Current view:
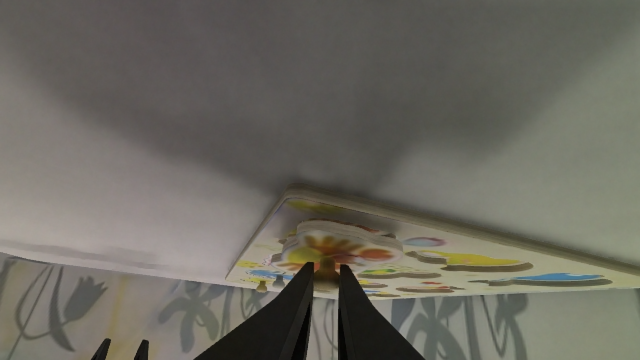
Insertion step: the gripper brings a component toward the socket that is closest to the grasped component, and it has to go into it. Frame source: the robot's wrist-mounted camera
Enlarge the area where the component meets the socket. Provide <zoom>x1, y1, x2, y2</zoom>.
<zoom>190, 100, 450, 360</zoom>
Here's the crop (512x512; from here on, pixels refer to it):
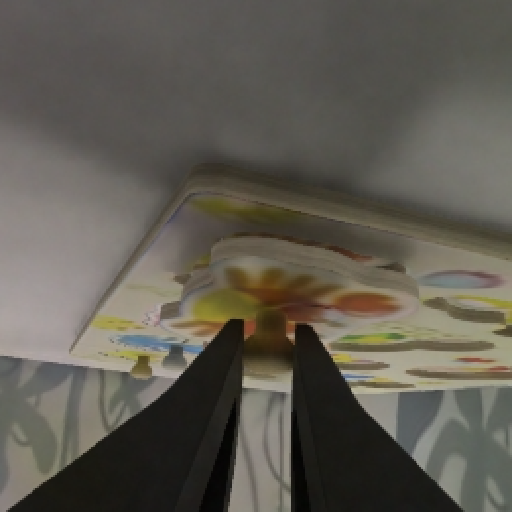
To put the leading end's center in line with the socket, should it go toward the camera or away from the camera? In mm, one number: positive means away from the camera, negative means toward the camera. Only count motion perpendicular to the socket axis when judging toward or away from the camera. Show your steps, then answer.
Leading end at (278, 300), socket at (280, 276)
Gap along the axis ≈ 9.1 mm
Pushed straight in, it lands at (281, 260)
Its miss has a component of 15.4 px toward the camera
Scale that way ≈ 1.13 px/mm
Offset = 15.4 / 1.13 = 13.6 mm
=> +13.6
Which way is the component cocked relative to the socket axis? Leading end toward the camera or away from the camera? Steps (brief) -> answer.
If it were straight, the component would be seen about 78° from end-on
It's seen about 71° from end-on
Its back end leans 78 - 71 = 7° toward the camera, so its leading end points away from the camera
=> Away
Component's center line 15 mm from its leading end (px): (273, 372)
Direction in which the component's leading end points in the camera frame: [0.09, -0.82, 0.56]
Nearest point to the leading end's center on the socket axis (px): (277, 313)
